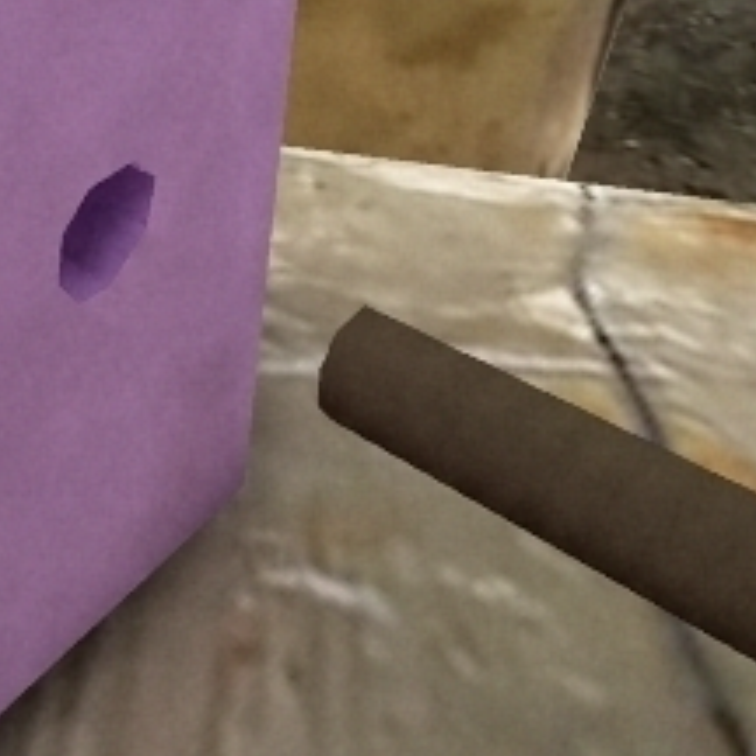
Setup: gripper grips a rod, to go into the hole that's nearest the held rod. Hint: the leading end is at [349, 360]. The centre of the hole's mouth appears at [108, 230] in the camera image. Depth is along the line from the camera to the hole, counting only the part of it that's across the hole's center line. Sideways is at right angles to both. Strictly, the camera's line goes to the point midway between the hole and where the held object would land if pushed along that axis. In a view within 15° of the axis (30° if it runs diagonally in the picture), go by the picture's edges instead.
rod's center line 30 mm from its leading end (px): [666, 525]
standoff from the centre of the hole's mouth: 32.4 mm
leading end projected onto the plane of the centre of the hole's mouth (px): [110, 227]
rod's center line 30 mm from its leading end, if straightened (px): [668, 536]
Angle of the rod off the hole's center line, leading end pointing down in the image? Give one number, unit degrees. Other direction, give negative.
+1
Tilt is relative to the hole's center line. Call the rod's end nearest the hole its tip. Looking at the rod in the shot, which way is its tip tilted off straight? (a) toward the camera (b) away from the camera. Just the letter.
b
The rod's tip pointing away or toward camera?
away
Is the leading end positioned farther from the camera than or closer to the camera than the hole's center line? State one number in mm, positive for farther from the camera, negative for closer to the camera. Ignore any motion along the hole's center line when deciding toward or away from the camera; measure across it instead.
0.0
